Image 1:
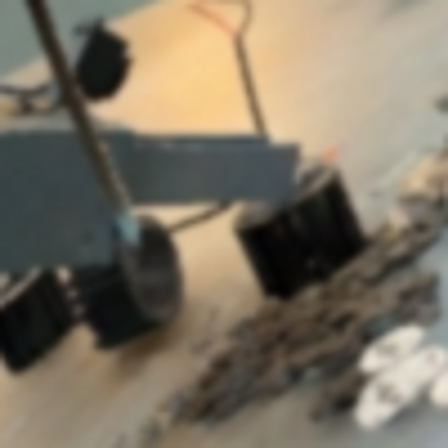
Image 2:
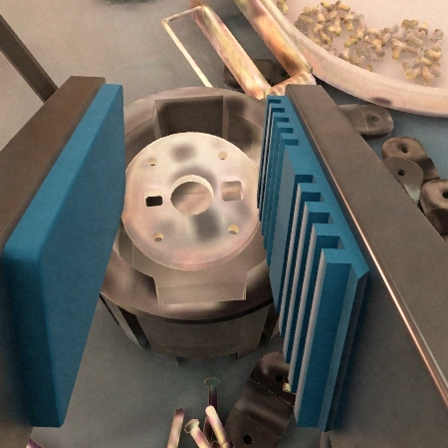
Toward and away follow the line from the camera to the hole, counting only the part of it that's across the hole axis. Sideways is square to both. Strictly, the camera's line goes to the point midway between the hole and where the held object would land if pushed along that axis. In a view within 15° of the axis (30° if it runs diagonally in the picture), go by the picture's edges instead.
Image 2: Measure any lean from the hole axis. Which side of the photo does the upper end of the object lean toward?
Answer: The right.

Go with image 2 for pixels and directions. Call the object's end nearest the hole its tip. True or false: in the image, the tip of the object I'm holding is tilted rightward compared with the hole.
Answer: False

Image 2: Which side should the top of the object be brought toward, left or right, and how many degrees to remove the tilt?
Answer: Left, 3°

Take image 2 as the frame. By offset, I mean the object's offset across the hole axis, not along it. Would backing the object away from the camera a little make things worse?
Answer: No

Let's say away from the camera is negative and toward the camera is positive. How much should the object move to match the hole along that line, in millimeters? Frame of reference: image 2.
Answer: -4 mm

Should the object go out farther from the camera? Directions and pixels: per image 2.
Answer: Yes

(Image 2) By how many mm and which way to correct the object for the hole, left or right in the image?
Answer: 1 mm right

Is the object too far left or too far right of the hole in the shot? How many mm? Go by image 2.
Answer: Left, 1 mm

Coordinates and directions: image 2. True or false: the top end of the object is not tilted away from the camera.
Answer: True
